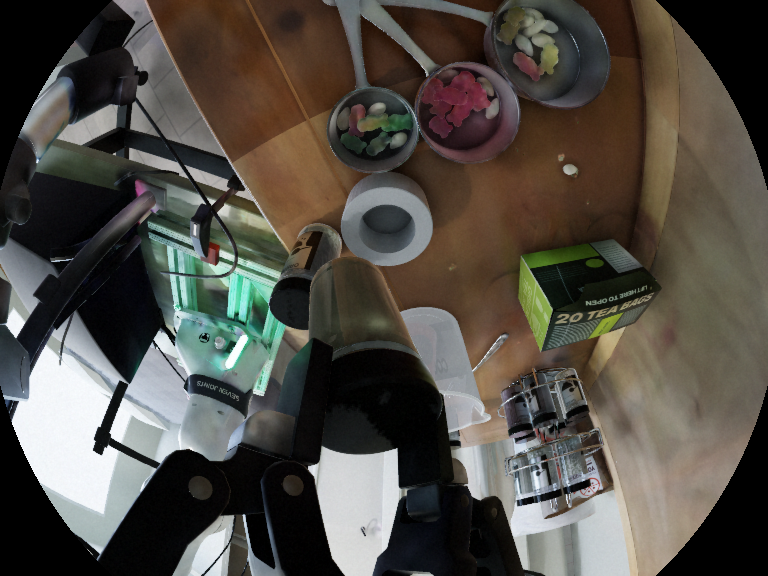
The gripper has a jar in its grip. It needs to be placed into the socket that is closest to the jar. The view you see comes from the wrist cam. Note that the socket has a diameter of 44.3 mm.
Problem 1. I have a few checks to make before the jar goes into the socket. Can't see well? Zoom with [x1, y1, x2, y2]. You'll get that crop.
[200, 110, 620, 530]
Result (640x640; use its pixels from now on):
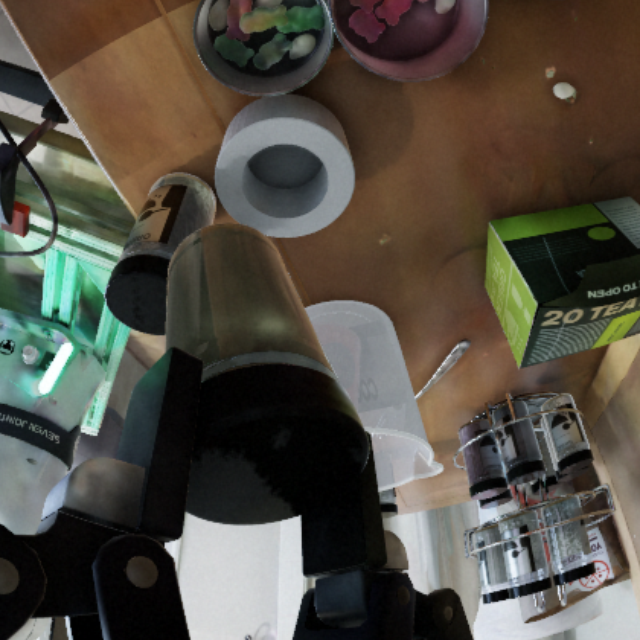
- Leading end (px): (225, 274)
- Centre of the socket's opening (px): (284, 183)
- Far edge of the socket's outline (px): (280, 218)
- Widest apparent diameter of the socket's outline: 87 px
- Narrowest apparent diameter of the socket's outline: 74 px
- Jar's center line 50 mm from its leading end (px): (243, 360)
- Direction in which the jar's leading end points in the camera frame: [-0.21, -0.47, 0.85]
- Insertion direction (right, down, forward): [0.01, -0.69, 0.73]
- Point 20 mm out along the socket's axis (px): (284, 205)
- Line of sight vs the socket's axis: 31 degrees
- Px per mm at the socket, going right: 2.0
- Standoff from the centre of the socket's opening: 68.3 mm
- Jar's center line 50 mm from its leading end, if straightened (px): (208, 389)
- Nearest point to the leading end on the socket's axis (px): (283, 277)
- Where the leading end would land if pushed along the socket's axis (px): (241, 180)

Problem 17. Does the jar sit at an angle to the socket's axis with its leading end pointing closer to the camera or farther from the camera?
Farther

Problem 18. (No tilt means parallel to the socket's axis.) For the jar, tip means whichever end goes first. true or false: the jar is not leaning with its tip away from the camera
false

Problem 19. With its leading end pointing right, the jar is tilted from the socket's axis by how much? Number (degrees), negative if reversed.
-11
